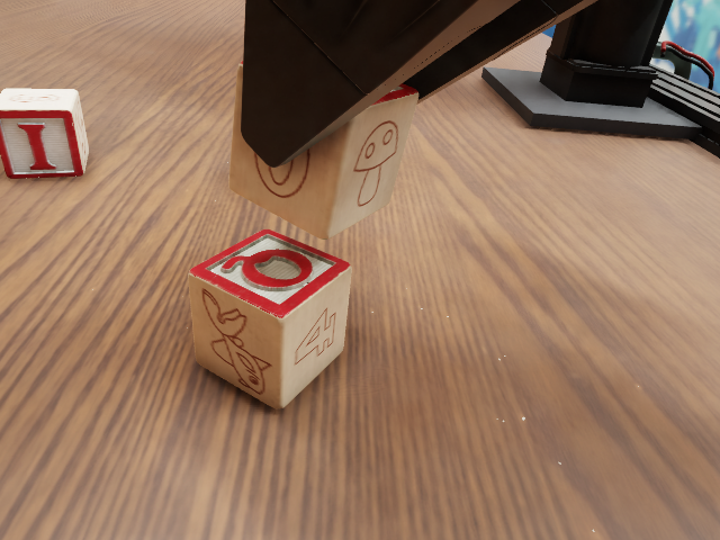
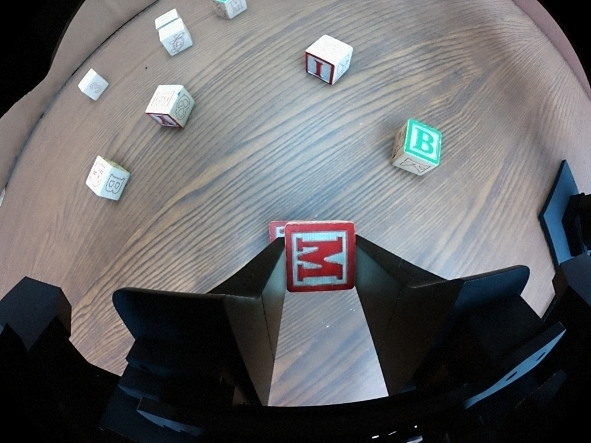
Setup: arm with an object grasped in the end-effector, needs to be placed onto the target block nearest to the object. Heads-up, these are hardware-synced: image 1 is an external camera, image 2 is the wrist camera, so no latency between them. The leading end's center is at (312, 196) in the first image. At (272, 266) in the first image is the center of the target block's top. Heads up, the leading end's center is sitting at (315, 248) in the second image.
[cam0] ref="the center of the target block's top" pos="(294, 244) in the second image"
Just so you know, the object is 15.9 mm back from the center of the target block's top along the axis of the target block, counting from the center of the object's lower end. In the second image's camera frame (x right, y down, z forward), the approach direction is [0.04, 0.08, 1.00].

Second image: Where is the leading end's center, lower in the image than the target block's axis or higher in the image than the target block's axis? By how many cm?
Lower, 0.2 cm

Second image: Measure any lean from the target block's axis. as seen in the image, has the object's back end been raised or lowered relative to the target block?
it's been lowered.

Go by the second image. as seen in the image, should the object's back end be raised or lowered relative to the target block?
it should be raised.

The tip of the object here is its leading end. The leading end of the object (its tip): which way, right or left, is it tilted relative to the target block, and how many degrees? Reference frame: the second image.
Left, 2°

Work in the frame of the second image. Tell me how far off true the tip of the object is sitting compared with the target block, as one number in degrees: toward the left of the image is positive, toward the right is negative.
2°
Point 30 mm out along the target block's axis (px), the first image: (274, 152)
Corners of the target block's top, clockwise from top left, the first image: (183, 270), (265, 226), (355, 263), (282, 319)
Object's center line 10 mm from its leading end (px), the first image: (318, 160)
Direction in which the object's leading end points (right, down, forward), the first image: [-0.21, 0.81, 0.55]
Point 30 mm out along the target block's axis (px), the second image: (291, 245)
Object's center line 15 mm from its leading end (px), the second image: (317, 252)
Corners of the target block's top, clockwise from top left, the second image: (269, 221), (317, 219), (319, 267), (271, 269)
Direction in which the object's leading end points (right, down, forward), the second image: [0.00, -0.03, 1.00]
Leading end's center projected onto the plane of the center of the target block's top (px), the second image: (314, 247)
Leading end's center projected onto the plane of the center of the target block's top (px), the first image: (309, 250)
